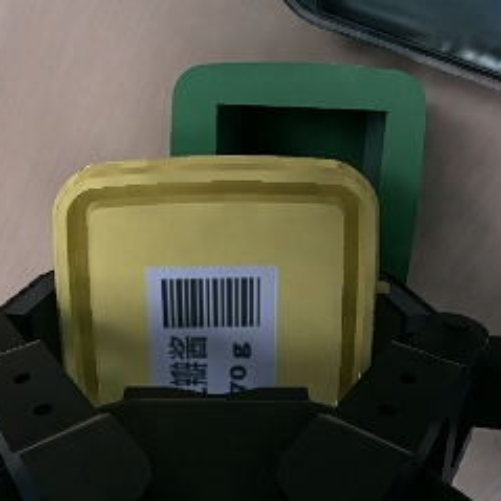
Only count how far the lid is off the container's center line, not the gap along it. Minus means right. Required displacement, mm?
-8.2 mm
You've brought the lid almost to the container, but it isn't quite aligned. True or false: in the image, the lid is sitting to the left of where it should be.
True
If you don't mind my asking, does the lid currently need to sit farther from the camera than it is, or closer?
closer
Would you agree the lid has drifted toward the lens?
No
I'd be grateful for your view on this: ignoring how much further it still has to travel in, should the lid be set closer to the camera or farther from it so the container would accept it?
closer
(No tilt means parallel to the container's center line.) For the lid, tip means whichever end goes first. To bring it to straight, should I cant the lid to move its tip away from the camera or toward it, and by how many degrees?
Tip toward the camera, 3°
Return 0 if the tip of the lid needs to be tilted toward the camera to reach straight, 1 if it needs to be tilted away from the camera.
0
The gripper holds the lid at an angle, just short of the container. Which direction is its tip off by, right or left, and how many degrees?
Left, 10 degrees
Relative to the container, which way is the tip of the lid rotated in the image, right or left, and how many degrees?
Left, 10 degrees
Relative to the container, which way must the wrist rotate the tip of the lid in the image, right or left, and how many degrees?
Right, 10 degrees
